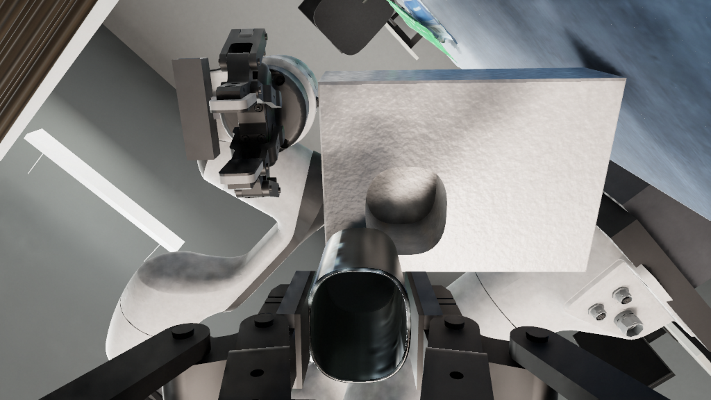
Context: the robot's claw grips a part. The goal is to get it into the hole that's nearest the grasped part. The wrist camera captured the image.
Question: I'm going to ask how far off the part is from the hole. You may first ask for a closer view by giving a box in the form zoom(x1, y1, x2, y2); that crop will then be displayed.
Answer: zoom(250, 100, 550, 400)
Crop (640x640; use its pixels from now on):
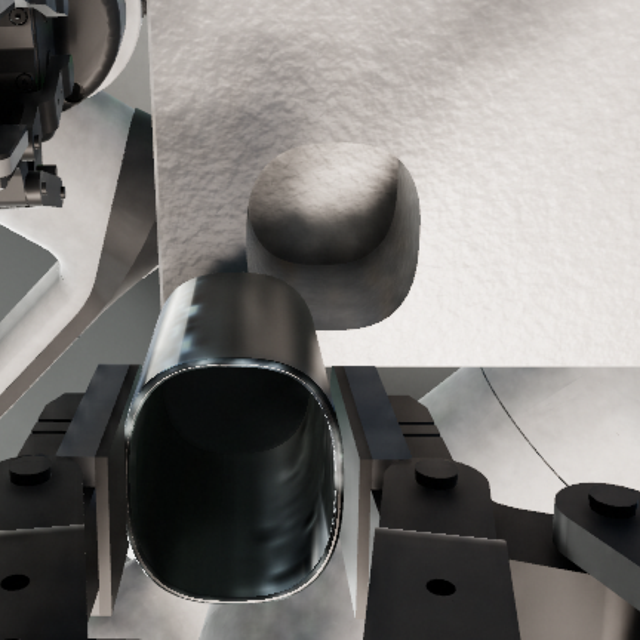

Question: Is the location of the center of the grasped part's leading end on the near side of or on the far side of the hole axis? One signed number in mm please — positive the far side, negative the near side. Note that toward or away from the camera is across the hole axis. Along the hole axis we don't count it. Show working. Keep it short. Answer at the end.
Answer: Leading end at (235, 364), hole at (332, 240)
Gap along the axis ≈ 6.0 mm
Pushed straight in, it lands at (236, 348)
Its miss has a component of 101.7 px to the far side
Scale that way ≈ 4.61 px/mm
Offset = 101.7 / 4.61 = 22.1 mm
Final answer: 22.1

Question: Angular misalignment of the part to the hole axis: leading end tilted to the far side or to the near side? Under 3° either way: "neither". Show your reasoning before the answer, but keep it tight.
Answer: If it were straight, the part would be seen about 31° from end-on
It's seen about 20° from end-on
Its rear end leans 31 - 20 = 11° to the near side, so its leading end points to the far side
Final answer: Far side

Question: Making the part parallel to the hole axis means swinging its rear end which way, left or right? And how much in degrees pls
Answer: Left, 1°

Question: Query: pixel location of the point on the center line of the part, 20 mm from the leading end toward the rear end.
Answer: (234, 404)

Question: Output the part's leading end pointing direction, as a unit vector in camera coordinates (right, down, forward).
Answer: [0.02, -0.19, 0.98]

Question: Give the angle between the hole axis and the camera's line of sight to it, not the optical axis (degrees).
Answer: 25°

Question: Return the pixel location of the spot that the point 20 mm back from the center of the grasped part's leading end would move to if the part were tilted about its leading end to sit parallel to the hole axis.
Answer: (234, 425)
